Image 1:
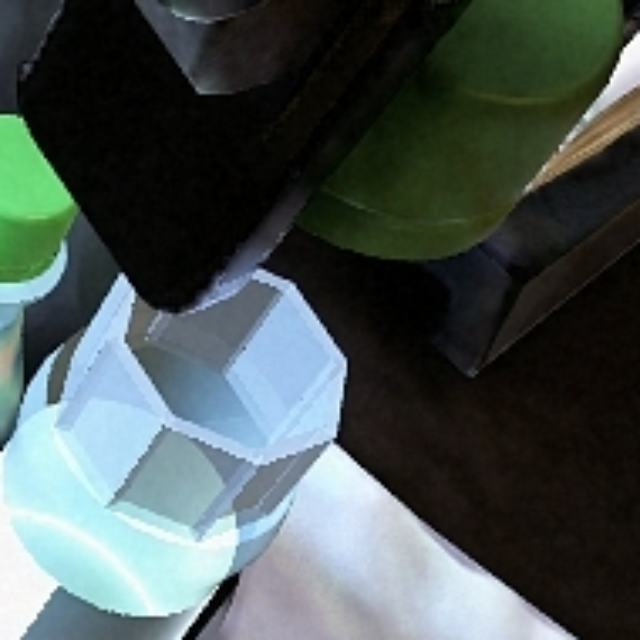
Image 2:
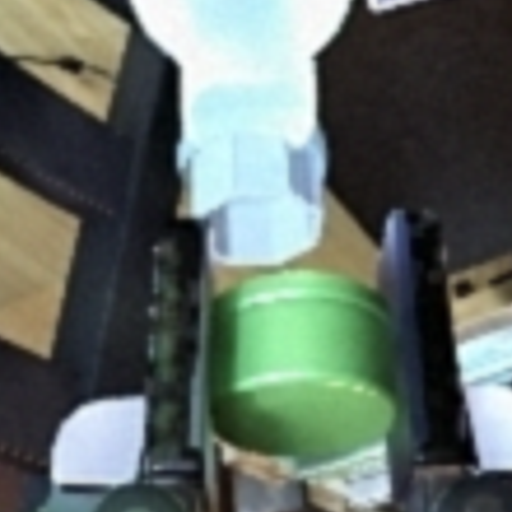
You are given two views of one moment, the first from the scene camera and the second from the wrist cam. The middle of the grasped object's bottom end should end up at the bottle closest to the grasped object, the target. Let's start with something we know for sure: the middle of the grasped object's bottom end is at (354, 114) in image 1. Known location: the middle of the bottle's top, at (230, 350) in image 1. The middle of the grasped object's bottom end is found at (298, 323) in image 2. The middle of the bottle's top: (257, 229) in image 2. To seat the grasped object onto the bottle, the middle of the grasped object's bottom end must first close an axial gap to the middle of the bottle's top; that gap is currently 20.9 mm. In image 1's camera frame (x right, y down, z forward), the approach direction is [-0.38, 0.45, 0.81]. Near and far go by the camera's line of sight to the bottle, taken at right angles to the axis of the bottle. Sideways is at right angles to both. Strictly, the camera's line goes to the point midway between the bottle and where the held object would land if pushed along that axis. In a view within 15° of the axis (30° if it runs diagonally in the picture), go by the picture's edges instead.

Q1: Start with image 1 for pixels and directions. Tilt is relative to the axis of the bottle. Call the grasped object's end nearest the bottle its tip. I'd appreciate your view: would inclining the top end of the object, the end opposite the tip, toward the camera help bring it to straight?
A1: No

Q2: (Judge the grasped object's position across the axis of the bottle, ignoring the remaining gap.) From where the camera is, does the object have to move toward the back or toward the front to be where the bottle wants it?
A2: front

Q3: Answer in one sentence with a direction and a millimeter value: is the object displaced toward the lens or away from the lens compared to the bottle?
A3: It is displaced 6.5 mm away from the lens.
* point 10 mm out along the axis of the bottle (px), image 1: (285, 274)
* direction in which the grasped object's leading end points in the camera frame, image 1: [-0.33, 0.43, 0.84]
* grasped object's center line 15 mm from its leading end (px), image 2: (301, 416)
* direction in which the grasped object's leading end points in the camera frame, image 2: [-0.03, -0.76, 0.65]
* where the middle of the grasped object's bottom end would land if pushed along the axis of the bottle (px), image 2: (287, 209)
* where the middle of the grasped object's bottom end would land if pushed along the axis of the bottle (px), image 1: (236, 287)

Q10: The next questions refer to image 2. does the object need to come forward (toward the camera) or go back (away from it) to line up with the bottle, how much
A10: back, 4.8 mm

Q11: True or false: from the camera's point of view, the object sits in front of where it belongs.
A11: True
